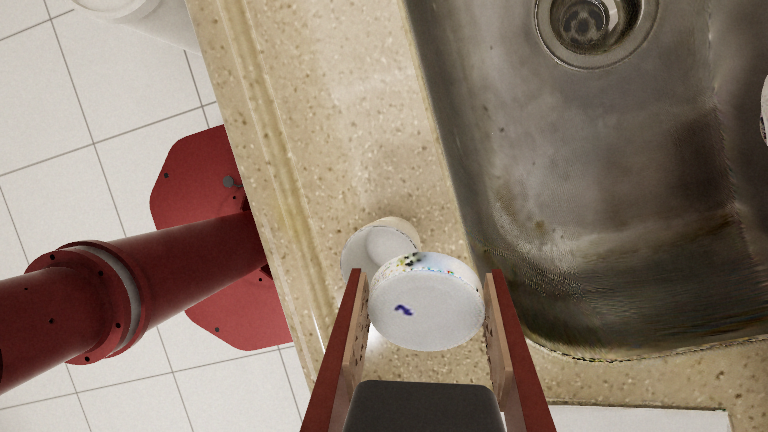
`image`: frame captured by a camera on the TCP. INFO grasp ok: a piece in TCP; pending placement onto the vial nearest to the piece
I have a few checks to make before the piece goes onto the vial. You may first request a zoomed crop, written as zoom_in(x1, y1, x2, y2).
zoom_in(260, 120, 570, 430)
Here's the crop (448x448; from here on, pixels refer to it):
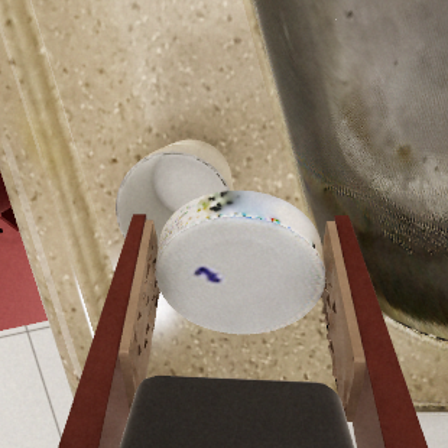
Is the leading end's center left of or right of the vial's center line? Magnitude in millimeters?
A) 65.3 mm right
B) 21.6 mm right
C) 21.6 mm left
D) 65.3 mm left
B
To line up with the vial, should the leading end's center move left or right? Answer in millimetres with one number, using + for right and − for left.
-21.6
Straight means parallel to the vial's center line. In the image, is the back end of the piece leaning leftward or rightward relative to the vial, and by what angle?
Rightward, 8°
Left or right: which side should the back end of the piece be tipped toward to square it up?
Left
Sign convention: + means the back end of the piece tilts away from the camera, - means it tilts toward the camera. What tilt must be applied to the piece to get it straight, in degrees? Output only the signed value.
-24
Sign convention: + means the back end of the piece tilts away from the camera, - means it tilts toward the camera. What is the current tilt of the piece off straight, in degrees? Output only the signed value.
+24
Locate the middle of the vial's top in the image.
x=173, y=210
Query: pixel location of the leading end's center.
x=239, y=252
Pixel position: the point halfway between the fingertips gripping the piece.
x=238, y=249
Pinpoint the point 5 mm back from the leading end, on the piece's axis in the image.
x=239, y=266
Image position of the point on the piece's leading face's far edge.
x=216, y=303
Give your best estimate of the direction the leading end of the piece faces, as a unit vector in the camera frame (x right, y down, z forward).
[0.09, -0.54, 0.84]
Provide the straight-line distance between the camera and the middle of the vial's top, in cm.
17.2 cm
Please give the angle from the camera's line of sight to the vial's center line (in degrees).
17 degrees
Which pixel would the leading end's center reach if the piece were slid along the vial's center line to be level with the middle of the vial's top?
x=240, y=222
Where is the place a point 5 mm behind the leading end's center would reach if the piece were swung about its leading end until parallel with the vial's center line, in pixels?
x=238, y=259
